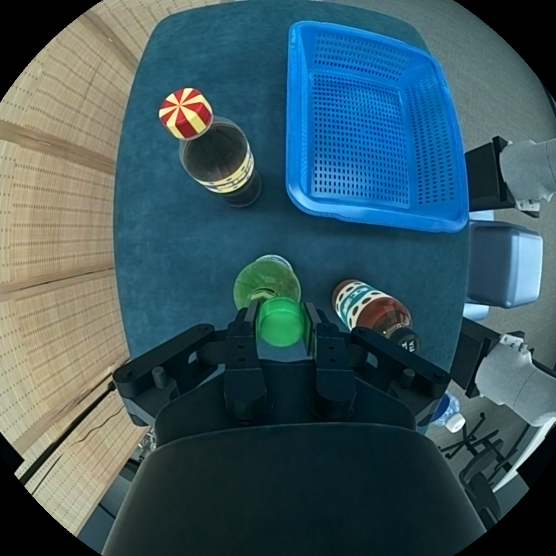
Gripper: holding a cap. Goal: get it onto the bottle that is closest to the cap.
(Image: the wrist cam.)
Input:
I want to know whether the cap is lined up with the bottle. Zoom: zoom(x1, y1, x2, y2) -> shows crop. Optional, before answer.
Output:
zoom(230, 260, 370, 400)
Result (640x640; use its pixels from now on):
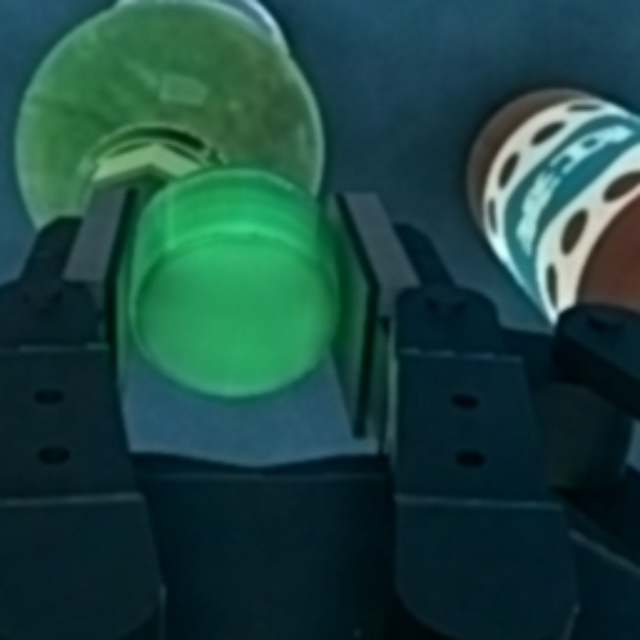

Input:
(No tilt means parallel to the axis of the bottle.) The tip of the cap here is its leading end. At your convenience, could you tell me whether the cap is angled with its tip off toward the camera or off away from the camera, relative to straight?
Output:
Toward

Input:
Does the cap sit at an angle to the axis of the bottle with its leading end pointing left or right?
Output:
left

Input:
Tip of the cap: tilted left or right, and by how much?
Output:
Left by 2°

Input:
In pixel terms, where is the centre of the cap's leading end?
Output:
(233, 251)

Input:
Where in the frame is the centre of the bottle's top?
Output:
(145, 240)

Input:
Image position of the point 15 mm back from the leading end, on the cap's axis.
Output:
(234, 306)

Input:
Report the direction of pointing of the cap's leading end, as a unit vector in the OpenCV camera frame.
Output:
[0.00, -0.38, 0.93]

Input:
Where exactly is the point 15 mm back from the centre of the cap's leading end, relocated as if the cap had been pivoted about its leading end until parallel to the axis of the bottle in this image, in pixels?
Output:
(234, 284)

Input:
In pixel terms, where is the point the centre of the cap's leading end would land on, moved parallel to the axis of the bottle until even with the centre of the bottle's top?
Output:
(233, 241)

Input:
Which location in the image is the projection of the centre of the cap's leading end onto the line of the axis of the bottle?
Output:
(142, 249)
